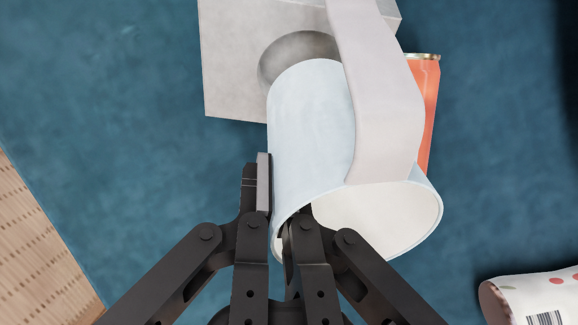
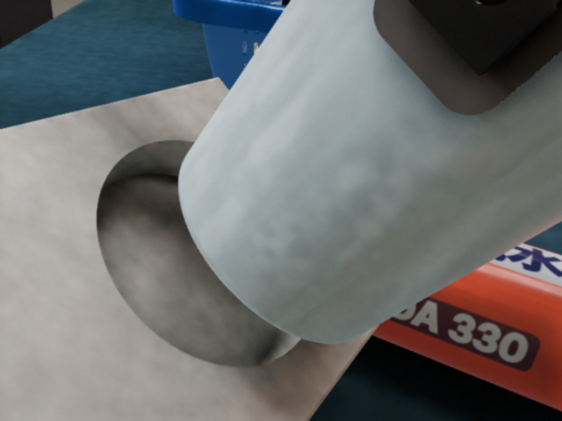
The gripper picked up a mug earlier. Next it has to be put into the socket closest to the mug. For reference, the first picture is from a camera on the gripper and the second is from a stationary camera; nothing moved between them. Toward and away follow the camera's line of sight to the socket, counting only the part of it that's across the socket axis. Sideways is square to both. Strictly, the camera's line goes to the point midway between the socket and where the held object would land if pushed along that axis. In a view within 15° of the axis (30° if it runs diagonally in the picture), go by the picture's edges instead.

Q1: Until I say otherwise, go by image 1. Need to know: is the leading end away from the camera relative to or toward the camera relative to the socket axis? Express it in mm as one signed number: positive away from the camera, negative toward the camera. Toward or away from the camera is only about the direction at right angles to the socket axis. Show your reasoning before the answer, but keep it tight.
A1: Image 1: leading end at [312, 99], socket at [306, 77]
Image 2: leading end at [278, 237], socket at [220, 242]
Let g be the gap along the axis, d the offset away from image 1's camera, and s the offset to the right in image 1
s ≈ 4.4 mm
In image 1 it looks 14.6 mm out along the axis: 0.58 g + 0.81 d - 0.01 s = 14.6
In image 2 it looks 9.1 mm across the axis (down is positive): 1.0 d - 0.09 s = 9.1
Solving: g = 12.0 mm, d = 9.5 mm
Answer: 9.5
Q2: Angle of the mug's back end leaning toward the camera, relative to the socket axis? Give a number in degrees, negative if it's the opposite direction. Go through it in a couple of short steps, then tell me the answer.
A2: Leading end at [312, 99]
50 mm back along its center line: [330, 152]
If it were straight, that would be at [314, 155]
The difference has a component of 2.0 px toward the camera
At about 1.15 px/mm, that's 2.0 / 1.15 = 1.7 mm
Its back end leans asin(1.7 / 50) = 2° that way, so its leading end points away from the camera
Answer: 2
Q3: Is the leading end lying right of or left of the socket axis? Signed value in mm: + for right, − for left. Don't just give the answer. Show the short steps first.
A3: Leading end at [312, 99], socket at [306, 77]
Gap along the axis ≈ 11.9 mm
Pushed straight in, it lands at [312, 88]
Its miss has a component of 6.4 px right
Scale that way ≈ 1.47 px/mm
Offset = 6.4 / 1.47 = 4.4 mm
Answer: 4.4
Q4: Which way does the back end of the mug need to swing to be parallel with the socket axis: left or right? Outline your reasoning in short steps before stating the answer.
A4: Leading end at [312, 99]
50 mm back along its center line: [330, 152]
If it were straight, that would be at [314, 155]
The difference has a component of 15.8 px right
At about 1.76 px/mm, that's 15.8 / 1.76 = 9.0 mm
Its back end leans asin(9.0 / 50) = 10° that way, so its leading end points left
Answer: left
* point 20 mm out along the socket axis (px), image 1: [306, 96]
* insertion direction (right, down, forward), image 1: [0.03, -0.77, 0.64]
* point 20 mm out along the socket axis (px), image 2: [263, 203]
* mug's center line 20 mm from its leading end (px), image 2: [331, 189]
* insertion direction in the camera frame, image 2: [-0.60, 0.51, 0.62]
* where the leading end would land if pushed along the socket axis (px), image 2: [252, 258]
